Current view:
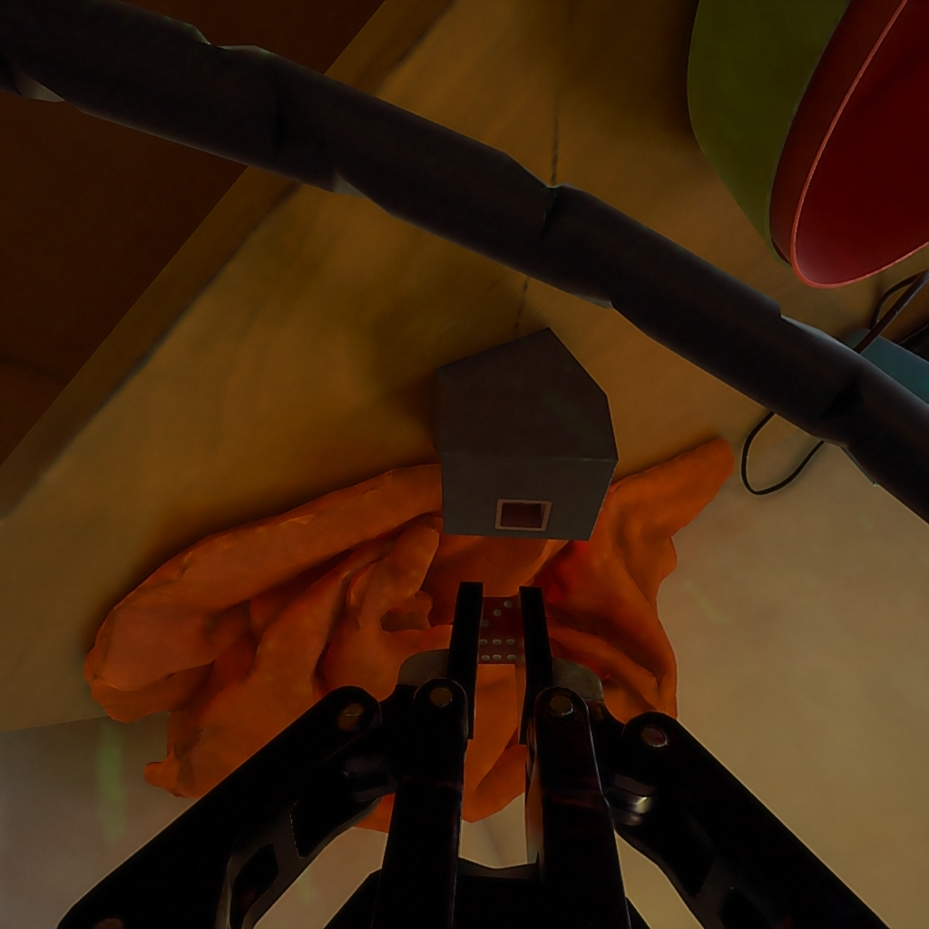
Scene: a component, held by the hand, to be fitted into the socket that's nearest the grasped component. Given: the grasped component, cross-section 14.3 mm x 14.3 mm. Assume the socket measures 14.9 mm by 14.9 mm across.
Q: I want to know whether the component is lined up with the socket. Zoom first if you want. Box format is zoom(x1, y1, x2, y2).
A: zoom(370, 430, 650, 710)
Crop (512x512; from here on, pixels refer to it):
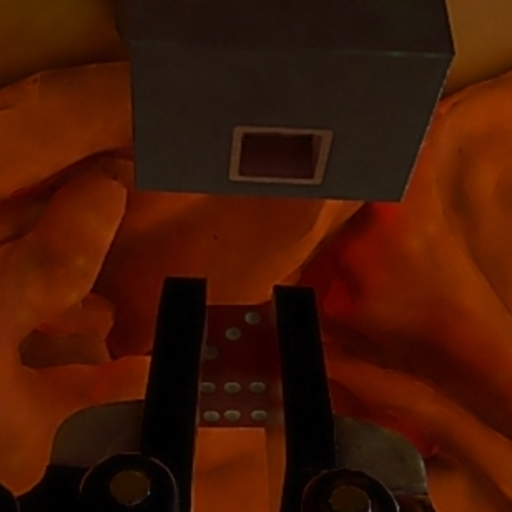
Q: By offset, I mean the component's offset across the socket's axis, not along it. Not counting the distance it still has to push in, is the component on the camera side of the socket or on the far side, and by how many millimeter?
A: On the far side, 2.6 mm.
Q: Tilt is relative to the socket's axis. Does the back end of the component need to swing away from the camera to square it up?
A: Yes
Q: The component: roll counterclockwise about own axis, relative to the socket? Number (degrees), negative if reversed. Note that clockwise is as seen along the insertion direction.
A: 6
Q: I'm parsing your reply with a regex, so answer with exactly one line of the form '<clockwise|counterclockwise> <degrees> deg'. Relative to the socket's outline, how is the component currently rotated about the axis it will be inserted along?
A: counterclockwise 6 deg
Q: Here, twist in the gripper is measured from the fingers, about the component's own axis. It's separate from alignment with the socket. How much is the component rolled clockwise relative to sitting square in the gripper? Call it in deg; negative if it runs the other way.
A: -6
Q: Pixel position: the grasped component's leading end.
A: (233, 331)
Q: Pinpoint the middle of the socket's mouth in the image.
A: (279, 156)
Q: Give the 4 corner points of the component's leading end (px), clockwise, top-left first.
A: (189, 302), (275, 302), (276, 358), (194, 358)
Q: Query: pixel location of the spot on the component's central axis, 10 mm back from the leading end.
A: (233, 380)
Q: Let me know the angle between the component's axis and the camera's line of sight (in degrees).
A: 50 degrees
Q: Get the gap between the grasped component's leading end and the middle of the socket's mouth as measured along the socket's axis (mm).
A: 34.4 mm
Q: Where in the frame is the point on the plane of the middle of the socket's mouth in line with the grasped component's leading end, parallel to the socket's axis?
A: (235, 163)
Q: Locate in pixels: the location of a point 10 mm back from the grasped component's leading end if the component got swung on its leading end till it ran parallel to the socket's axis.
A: (233, 388)
